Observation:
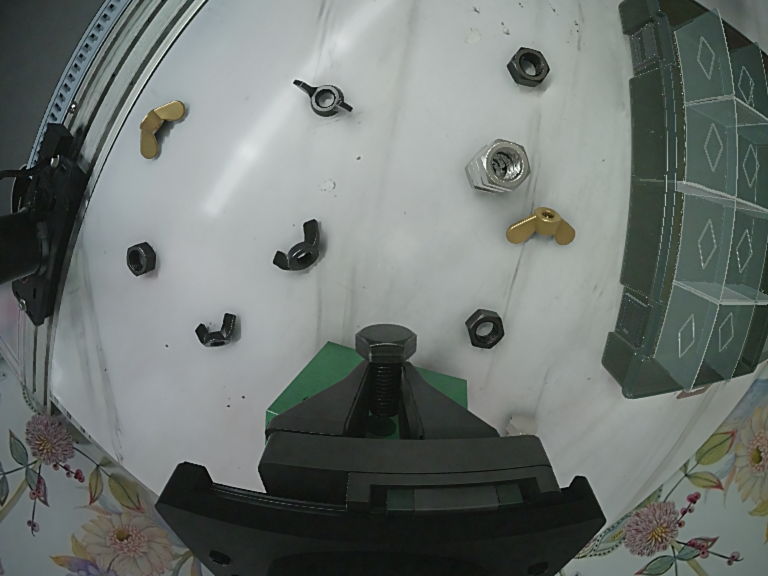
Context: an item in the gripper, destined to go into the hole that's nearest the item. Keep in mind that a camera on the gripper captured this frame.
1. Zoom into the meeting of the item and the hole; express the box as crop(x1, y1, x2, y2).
crop(320, 290, 480, 450)
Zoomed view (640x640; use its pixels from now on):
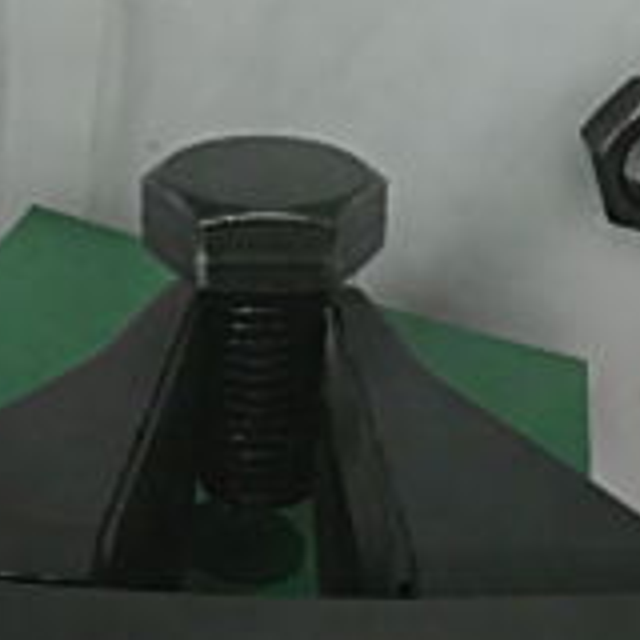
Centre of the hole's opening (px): (240, 541)
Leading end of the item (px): (261, 481)
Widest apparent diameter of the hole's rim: 136 px
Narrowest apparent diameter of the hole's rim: 84 px
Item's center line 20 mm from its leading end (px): (264, 333)
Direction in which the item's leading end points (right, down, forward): [-0.01, 0.97, 0.23]
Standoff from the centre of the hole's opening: 12 mm
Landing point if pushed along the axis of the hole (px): (241, 553)
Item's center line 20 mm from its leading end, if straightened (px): (299, 342)

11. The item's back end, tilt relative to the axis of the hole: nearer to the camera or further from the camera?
Further

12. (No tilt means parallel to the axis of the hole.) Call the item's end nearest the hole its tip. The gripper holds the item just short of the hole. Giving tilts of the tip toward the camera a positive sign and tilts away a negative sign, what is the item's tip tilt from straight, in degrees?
+2°

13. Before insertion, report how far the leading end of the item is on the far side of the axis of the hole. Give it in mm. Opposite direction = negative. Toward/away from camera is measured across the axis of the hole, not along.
-2

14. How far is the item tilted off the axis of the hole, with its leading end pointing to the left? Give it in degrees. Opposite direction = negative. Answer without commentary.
-12

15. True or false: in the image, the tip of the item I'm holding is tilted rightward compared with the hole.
True
